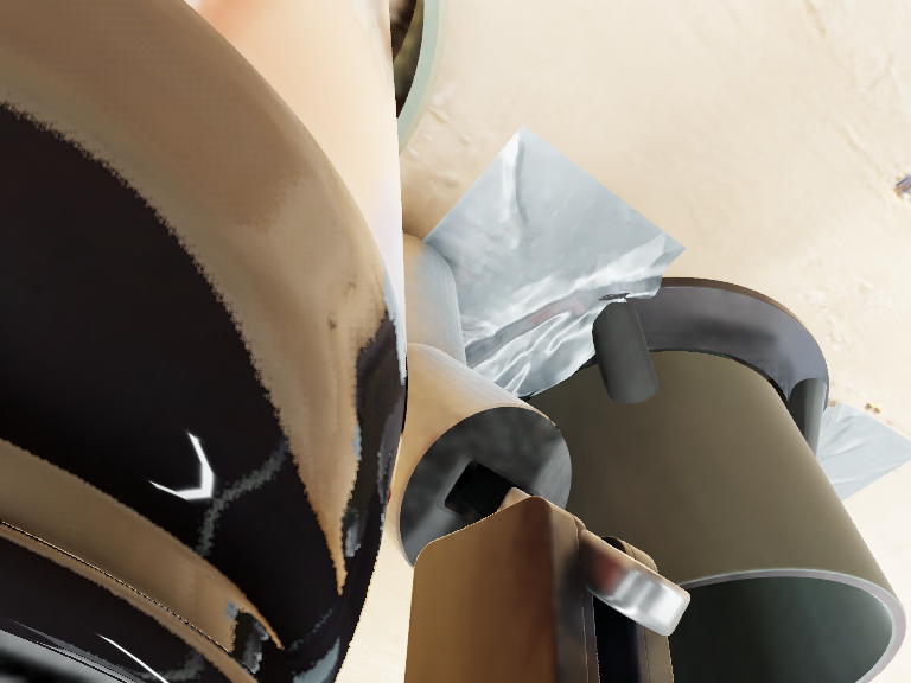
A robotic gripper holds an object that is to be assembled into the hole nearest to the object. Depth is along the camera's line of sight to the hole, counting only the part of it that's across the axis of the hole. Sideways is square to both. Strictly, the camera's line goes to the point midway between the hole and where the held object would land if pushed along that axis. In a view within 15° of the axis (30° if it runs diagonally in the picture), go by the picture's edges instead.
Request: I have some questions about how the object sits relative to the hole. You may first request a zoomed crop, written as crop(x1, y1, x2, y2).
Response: crop(340, 313, 710, 683)
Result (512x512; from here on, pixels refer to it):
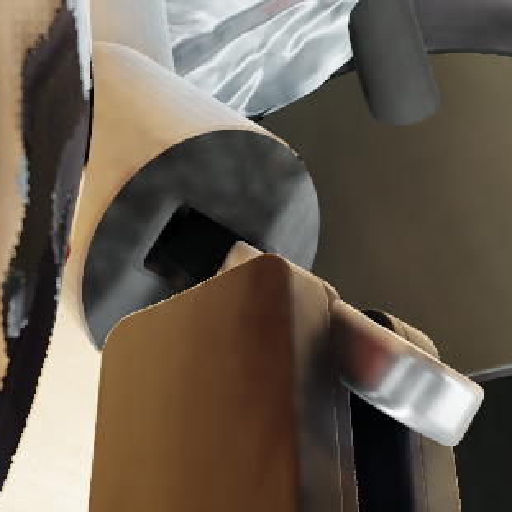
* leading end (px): (249, 277)
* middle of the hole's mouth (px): (207, 258)
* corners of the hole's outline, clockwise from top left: (181, 201), (270, 252), (232, 312), (139, 265)
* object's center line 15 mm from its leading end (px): (354, 346)
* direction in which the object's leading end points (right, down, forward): [-0.50, -0.19, 0.85]
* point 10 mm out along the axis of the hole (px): (260, 305)
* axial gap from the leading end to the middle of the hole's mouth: 11 mm
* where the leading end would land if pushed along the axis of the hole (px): (193, 229)
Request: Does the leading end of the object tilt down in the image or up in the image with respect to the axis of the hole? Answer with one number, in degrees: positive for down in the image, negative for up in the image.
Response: 5
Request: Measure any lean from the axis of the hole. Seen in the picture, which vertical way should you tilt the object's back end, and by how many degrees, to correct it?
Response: Down, 5°
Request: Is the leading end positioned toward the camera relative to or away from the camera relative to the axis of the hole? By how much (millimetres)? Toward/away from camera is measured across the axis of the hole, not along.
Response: 4 mm toward
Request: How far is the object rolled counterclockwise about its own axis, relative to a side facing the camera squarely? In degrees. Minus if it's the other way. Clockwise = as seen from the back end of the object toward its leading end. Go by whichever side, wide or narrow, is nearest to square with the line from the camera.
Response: 3
